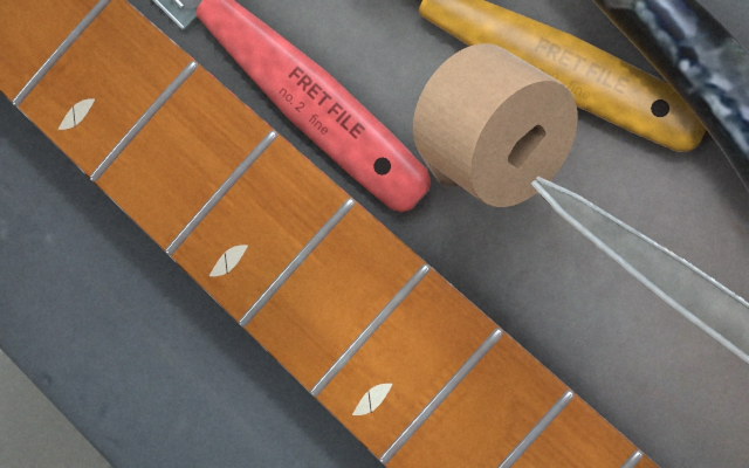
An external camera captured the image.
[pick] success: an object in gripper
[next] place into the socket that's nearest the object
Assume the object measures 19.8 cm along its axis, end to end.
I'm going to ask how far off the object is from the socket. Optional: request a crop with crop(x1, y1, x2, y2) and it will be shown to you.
crop(450, 80, 660, 290)
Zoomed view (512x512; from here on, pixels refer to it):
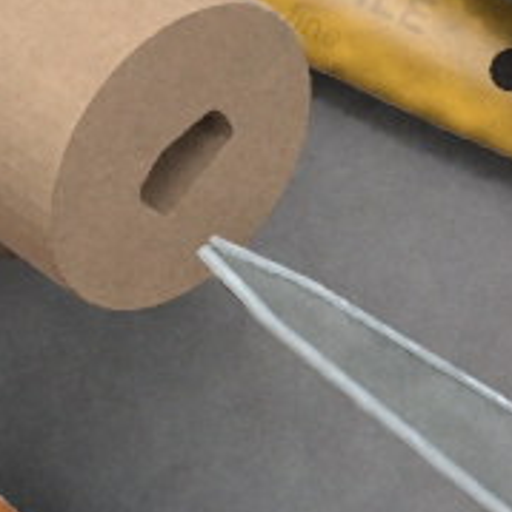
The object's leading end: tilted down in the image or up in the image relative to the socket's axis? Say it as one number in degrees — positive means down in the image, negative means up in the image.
-1
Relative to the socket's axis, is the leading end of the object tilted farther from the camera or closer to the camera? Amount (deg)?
5 degrees closer
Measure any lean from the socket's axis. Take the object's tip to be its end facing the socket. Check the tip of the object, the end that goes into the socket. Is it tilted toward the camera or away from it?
Toward the camera
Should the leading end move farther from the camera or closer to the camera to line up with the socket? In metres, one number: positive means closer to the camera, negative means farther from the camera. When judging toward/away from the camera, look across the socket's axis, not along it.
-0.001
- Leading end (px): (205, 246)
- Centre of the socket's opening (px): (183, 160)
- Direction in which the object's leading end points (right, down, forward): [-0.61, -0.52, 0.59]
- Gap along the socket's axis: 0.009 m
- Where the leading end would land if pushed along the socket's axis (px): (147, 206)
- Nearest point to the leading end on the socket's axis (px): (242, 199)
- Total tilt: 5 degrees
